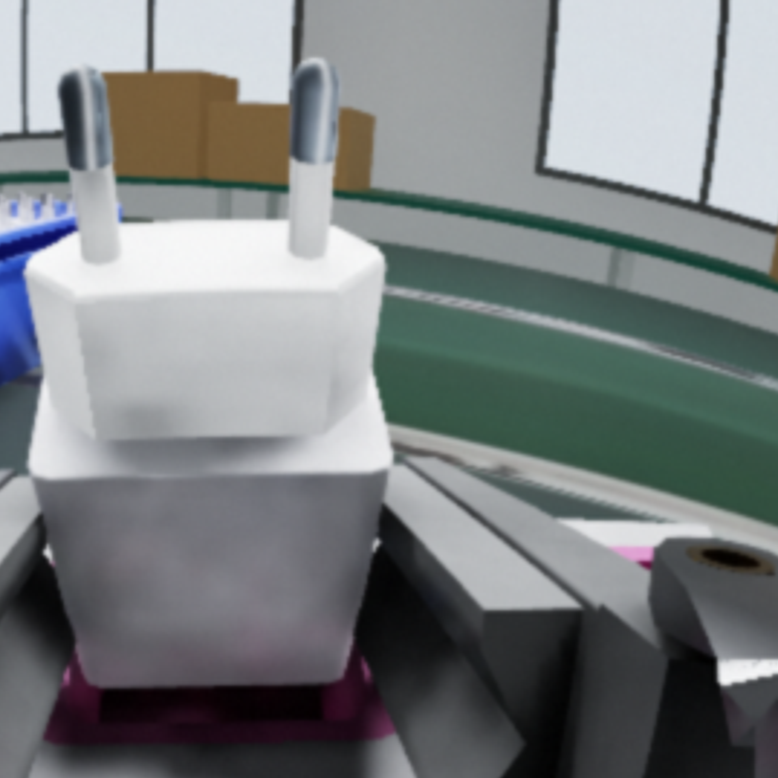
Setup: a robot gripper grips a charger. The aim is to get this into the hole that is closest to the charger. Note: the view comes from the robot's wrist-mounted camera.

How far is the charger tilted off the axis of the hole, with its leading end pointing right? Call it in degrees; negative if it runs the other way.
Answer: 1
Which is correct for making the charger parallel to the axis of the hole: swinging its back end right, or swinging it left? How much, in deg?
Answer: 1 degree right
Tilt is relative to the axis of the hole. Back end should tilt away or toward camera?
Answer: away
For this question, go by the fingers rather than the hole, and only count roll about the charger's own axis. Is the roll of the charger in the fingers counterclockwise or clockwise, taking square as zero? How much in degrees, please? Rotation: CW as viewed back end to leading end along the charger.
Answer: 0 degrees
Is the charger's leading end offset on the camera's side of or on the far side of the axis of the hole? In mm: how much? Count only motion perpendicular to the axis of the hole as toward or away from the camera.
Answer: 3 mm to the far side
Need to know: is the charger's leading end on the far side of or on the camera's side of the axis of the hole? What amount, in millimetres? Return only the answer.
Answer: 3 mm to the far side
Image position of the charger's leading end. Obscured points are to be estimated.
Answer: (213, 615)
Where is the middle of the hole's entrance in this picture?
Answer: (215, 634)
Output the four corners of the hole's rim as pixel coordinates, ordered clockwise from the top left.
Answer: (78, 561), (345, 557), (371, 718), (64, 723)
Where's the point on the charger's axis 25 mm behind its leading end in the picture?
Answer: (211, 500)
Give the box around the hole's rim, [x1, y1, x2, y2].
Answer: [64, 557, 371, 723]
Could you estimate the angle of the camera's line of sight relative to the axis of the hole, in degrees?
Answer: 37
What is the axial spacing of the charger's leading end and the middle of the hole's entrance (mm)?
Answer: 1
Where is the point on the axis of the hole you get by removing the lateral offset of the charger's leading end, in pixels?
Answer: (215, 630)
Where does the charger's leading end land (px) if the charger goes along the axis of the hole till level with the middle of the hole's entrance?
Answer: (213, 619)
